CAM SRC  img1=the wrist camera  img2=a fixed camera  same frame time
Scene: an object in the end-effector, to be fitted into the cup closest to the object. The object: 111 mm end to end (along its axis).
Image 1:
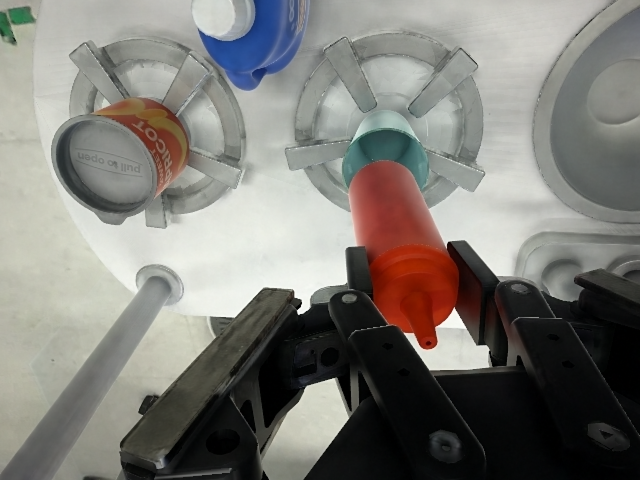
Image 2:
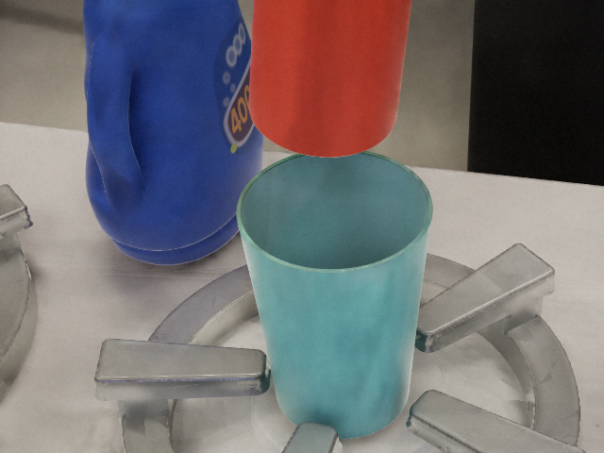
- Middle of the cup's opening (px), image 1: (384, 170)

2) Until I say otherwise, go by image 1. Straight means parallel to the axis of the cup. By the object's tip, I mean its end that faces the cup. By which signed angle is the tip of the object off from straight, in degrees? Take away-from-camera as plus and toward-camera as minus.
-2°

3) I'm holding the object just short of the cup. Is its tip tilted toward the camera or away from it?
Toward the camera.
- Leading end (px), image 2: (322, 112)
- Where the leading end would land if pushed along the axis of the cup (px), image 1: (381, 172)

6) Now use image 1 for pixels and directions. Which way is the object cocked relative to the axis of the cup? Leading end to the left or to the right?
Left

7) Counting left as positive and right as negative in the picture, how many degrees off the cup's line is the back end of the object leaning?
-6°
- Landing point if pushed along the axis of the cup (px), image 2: (326, 207)
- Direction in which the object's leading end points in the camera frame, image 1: [-0.01, -0.50, 0.86]
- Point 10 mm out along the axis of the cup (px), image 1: (385, 177)
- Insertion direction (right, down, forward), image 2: [0.05, 0.77, 0.64]
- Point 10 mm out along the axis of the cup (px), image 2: (333, 174)
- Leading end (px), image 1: (382, 191)
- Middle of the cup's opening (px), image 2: (334, 206)
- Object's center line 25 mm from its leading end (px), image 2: (330, 23)

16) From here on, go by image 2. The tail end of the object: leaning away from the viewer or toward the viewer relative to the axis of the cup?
Toward
